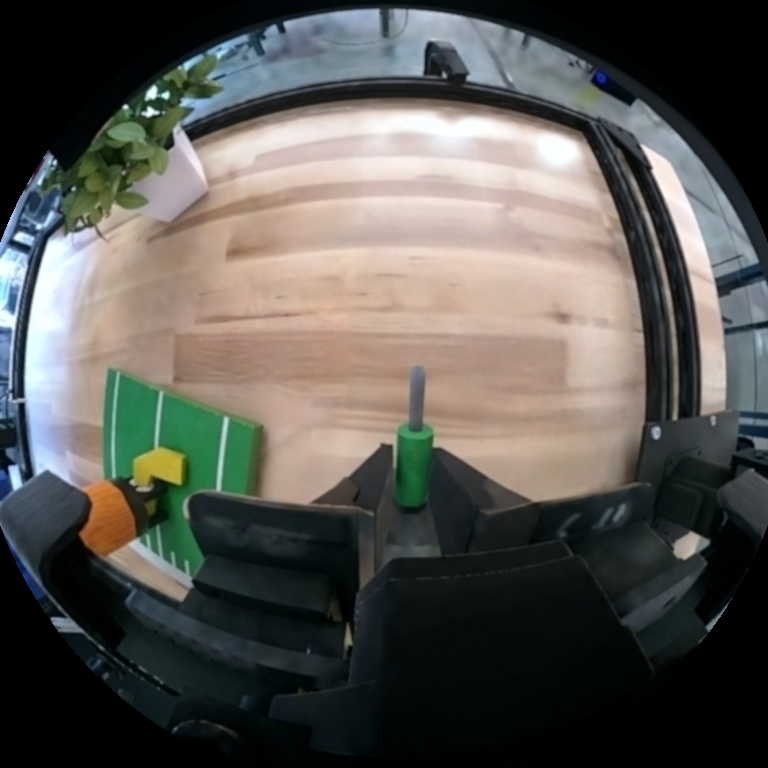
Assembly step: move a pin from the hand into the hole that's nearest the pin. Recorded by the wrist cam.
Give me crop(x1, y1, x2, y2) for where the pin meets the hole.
crop(270, 380, 470, 580)
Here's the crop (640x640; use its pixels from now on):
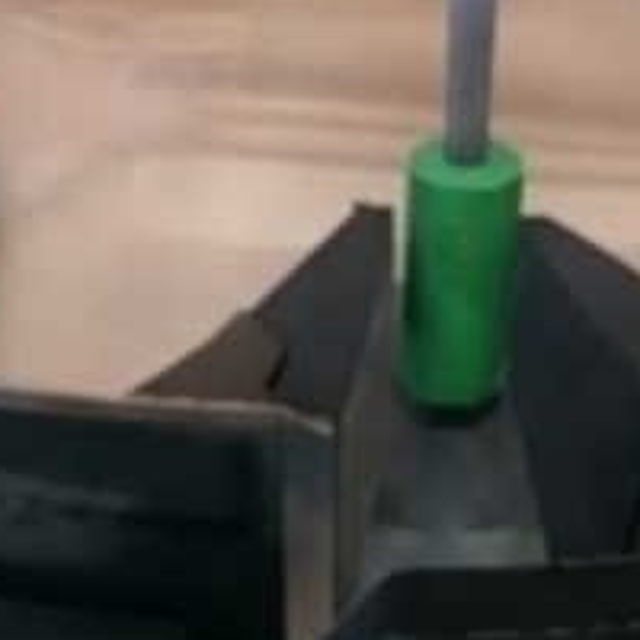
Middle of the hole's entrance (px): (450, 389)
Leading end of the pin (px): (451, 371)
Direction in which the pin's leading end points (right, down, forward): [-0.01, 0.95, 0.30]
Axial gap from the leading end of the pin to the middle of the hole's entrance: 6.4 mm
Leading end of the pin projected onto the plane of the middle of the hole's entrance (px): (449, 404)
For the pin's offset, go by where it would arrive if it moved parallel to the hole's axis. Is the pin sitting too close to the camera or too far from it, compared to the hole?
Too close
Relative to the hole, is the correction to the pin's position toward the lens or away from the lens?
Away from the lens
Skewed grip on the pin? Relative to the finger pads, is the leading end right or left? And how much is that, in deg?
0°
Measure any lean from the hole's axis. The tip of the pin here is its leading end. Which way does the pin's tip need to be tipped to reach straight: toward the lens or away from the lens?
Away from the lens, by 7°.
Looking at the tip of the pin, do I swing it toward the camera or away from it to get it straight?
Away
